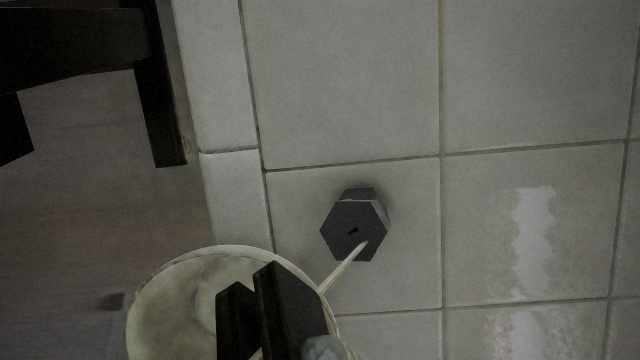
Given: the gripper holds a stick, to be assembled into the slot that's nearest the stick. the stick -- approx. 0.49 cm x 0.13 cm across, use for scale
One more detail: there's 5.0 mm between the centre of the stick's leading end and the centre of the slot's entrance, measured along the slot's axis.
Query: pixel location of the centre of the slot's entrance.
(352, 231)

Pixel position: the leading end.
(363, 243)

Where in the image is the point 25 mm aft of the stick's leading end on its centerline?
(354, 253)

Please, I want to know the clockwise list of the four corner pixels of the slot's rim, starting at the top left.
(347, 232), (356, 227), (358, 230), (349, 235)

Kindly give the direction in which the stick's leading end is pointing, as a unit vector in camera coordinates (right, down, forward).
[0.25, -0.05, 0.97]

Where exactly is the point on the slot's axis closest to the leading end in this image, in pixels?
(351, 232)

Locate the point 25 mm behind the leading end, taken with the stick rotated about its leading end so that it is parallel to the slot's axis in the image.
(358, 249)

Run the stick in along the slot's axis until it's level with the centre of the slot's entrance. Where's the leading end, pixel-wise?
(364, 242)

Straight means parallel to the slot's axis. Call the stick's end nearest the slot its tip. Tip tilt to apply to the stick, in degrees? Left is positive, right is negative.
+4°

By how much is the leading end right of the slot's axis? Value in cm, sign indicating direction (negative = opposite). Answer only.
0.60

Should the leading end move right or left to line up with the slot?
Left

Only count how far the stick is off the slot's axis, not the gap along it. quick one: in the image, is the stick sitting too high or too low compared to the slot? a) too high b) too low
b

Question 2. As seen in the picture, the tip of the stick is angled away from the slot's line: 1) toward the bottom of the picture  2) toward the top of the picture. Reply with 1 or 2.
2

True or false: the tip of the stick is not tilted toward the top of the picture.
False
